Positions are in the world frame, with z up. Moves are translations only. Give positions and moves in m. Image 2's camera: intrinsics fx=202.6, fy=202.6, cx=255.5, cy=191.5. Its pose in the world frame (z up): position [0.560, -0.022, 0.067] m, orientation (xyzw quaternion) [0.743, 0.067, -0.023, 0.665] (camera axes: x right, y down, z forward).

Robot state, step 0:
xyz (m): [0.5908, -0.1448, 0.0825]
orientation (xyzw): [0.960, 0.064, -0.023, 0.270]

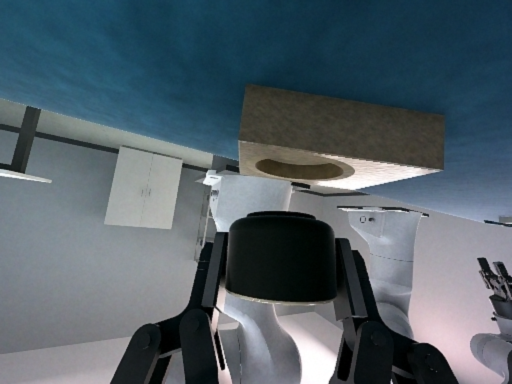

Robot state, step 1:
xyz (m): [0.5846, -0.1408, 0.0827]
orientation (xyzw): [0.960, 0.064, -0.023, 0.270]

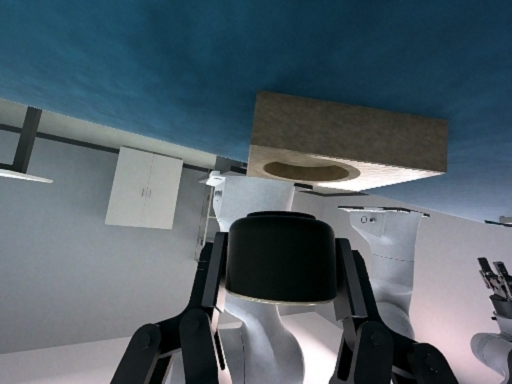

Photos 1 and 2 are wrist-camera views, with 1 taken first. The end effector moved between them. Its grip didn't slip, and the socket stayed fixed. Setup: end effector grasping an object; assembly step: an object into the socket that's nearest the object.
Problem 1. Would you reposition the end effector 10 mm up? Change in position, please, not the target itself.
[0.0000, 0.0000, 0.0100]
